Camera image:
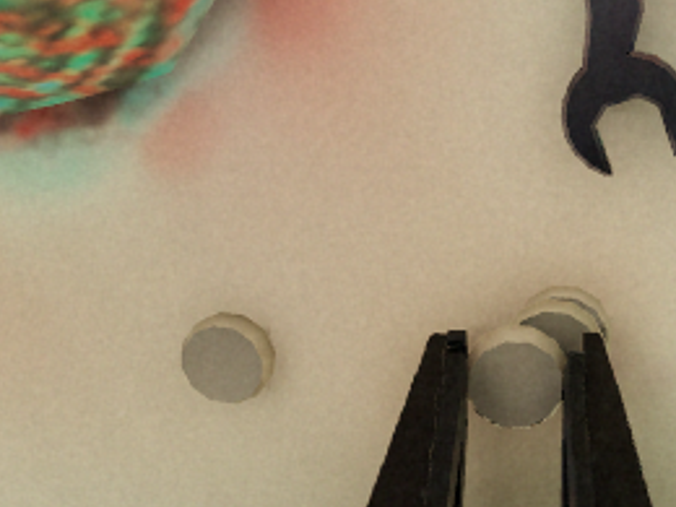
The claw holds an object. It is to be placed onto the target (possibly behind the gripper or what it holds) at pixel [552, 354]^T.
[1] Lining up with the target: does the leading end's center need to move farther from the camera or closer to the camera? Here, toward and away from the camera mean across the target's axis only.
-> Closer
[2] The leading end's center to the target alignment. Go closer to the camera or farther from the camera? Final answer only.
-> Closer
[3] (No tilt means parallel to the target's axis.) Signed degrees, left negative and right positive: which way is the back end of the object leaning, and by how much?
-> +5.3°
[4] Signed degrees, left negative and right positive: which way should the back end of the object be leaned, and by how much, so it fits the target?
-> -5.3°
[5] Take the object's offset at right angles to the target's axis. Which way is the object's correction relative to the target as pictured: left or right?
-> Right
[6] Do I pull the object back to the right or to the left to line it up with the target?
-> right
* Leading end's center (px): (516, 370)
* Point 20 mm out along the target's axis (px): (542, 422)
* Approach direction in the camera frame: [0.09, -0.21, 0.97]
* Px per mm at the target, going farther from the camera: 5.9
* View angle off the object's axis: 27.7 deg
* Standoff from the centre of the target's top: 3.0 mm
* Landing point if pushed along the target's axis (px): (518, 361)
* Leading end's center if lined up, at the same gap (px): (551, 363)
